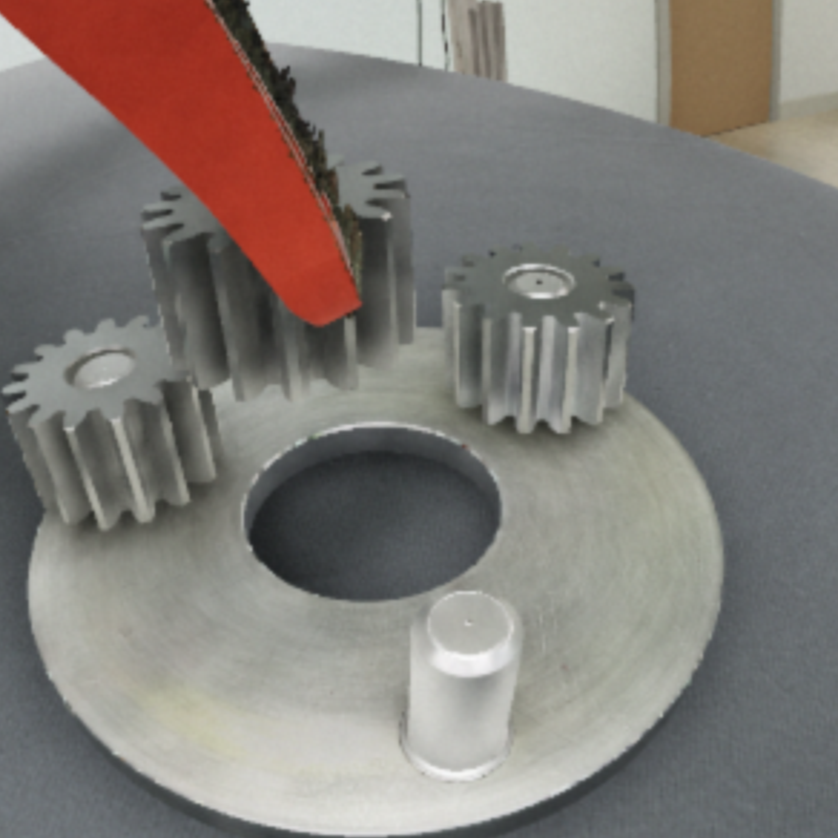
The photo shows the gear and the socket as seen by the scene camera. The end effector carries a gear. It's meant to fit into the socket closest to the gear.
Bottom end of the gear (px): (291, 333)
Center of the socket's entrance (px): (371, 501)
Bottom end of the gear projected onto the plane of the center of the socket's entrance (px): (313, 495)
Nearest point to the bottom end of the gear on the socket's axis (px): (359, 335)

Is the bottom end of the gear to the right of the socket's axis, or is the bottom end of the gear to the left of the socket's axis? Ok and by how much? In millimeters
11.2 mm left

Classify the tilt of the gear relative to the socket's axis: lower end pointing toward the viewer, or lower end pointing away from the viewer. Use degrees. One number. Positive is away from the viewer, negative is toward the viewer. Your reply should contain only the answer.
0

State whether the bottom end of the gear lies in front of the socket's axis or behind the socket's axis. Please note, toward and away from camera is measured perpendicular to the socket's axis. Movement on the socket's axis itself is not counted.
Behind

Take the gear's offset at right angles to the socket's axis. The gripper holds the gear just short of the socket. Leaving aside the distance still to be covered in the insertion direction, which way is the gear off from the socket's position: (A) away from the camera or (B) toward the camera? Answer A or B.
A

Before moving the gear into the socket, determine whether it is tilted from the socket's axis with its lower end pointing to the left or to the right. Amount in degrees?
1 degree left

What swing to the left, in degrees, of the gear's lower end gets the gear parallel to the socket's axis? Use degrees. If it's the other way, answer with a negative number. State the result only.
-1
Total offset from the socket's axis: 11.7 mm
